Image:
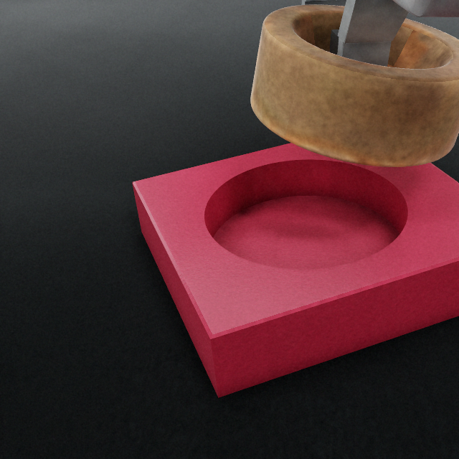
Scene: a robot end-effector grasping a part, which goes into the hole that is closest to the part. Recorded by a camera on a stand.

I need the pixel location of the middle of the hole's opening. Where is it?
(304, 207)
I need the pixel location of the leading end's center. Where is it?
(350, 118)
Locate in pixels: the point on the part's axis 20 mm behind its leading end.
(364, 67)
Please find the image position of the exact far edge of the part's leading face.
(347, 81)
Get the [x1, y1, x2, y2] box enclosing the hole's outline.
[204, 159, 407, 269]
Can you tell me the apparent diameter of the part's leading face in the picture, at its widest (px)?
207 px
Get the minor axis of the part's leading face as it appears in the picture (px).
81 px
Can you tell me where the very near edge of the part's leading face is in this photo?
(355, 165)
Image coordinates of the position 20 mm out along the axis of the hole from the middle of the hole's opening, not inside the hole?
(303, 162)
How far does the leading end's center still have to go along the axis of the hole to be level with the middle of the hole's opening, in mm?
30.9 mm
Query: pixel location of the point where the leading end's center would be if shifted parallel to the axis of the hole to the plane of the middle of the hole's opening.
(349, 187)
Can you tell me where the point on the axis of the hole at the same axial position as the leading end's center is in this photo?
(302, 136)
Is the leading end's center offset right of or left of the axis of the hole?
Right
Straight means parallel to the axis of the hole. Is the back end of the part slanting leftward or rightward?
It slants rightward.
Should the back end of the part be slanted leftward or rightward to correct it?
It should be slanted leftward.
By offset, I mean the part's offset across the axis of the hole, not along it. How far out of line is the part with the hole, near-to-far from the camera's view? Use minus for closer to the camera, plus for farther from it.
+14.7 mm
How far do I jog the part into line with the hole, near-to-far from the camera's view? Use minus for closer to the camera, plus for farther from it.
-14.7 mm
